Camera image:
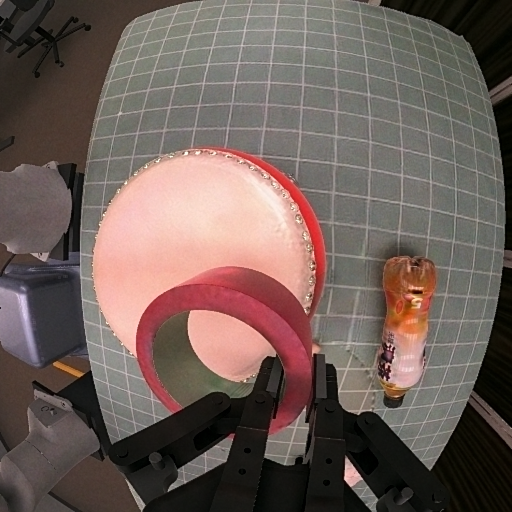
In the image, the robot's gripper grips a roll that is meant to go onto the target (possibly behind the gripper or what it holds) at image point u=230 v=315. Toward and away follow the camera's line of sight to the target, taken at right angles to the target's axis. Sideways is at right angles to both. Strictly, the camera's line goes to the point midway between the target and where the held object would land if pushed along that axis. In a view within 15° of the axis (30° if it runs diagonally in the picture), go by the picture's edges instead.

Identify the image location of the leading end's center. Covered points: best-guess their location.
(236, 338)
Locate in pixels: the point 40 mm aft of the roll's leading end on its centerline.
(217, 370)
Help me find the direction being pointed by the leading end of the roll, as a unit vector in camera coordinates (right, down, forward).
[0.21, -0.16, 0.97]
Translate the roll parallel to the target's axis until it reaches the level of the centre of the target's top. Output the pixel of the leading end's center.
(242, 326)
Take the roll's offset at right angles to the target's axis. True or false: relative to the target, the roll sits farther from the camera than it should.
True
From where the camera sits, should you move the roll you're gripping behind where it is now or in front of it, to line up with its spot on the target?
In front
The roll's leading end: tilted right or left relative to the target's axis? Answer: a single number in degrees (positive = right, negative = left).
3
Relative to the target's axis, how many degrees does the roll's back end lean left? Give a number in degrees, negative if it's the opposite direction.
3
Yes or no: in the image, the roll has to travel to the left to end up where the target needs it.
Yes
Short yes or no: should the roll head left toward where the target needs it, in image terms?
Yes
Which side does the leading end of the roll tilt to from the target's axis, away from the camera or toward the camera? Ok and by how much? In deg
toward, 7°
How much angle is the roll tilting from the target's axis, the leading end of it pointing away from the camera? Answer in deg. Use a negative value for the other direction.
-7
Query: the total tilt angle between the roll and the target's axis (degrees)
7°
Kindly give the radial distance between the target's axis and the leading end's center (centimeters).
1.3 cm
